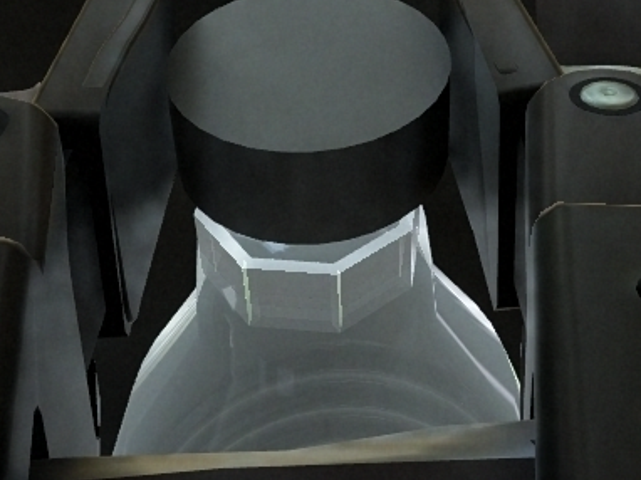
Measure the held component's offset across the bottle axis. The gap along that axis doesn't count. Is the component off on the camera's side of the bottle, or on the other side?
the other side
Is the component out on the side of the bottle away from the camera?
Yes
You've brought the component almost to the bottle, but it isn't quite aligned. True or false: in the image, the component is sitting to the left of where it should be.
False
